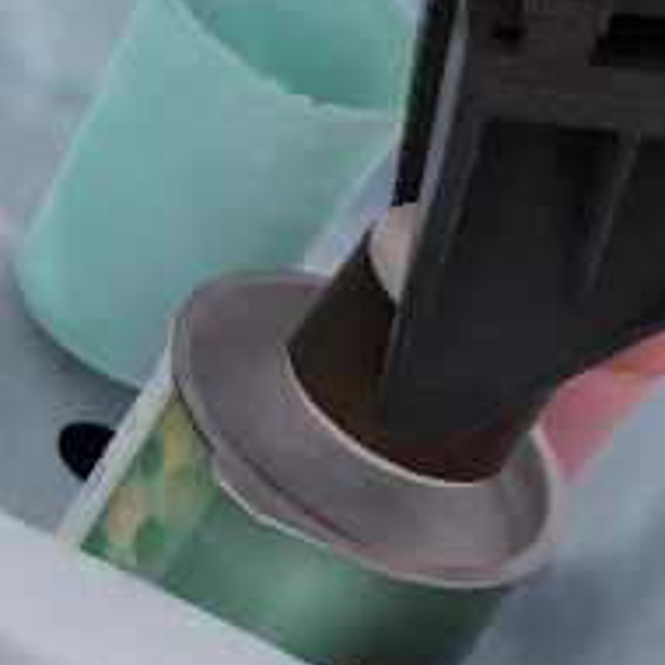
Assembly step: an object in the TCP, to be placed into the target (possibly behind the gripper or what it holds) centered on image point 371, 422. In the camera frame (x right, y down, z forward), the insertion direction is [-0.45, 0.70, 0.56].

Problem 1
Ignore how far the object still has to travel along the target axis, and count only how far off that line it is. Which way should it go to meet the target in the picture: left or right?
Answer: Left
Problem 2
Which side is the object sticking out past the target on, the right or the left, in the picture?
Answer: right
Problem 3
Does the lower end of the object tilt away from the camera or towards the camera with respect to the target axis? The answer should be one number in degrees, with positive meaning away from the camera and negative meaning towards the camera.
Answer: -1
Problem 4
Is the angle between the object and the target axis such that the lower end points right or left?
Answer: Left
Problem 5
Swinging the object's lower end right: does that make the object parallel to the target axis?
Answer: Yes
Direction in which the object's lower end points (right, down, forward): [-0.50, 0.68, 0.54]
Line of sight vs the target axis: 57 degrees
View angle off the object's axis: 58 degrees
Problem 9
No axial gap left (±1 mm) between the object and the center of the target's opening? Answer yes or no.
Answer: Yes
